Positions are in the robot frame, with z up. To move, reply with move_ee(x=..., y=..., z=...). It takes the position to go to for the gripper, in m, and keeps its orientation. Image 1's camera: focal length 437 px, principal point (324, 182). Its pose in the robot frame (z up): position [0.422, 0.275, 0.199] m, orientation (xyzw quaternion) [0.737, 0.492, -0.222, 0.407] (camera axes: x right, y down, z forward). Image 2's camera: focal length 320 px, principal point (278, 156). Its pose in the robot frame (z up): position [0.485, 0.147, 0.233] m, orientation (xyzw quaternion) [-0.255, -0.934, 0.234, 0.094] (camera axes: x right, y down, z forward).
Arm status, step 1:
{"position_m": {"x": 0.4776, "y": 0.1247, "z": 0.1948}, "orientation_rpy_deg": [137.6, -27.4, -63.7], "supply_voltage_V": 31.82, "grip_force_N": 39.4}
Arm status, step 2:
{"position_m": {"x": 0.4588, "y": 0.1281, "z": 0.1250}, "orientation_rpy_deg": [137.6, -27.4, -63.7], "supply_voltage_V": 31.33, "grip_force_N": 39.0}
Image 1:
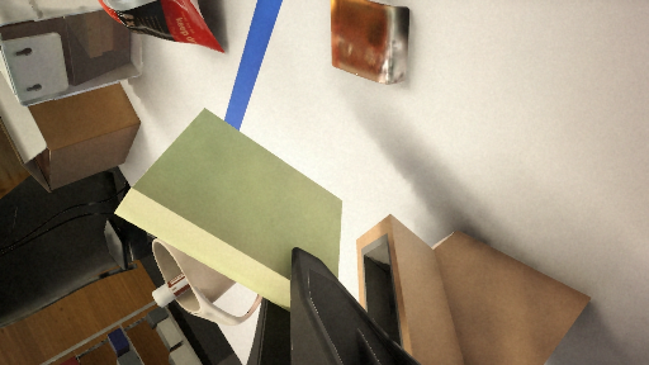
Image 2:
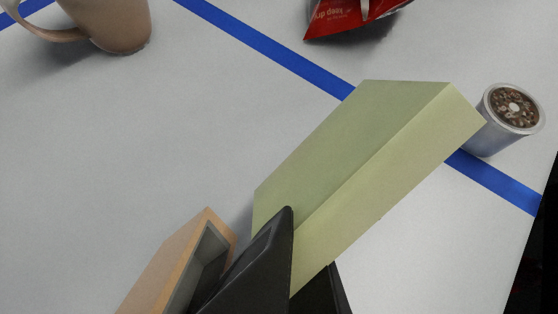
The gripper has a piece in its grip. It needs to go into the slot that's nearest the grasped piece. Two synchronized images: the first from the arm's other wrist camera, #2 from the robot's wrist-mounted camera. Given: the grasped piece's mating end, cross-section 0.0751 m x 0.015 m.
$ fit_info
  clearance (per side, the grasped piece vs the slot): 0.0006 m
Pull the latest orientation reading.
[137.6, -27.4, -63.7]
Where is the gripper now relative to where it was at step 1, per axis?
{"x": -0.0188, "y": 0.0034, "z": -0.0698}
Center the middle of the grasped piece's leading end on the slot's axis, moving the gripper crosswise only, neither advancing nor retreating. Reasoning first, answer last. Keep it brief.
Now at {"x": 0.4588, "y": 0.1281, "z": 0.1250}
Move by {"x": 0.0026, "y": 0.0015, "z": 0.0045}
x: 0.4588 + 0.0026 = 0.4614
y: 0.1281 + 0.0015 = 0.1296
z: 0.1250 + 0.0045 = 0.1295
=> move_ee(x=0.4614, y=0.1296, z=0.1295)
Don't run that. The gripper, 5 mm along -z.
move_ee(x=0.4588, y=0.1281, z=0.1200)
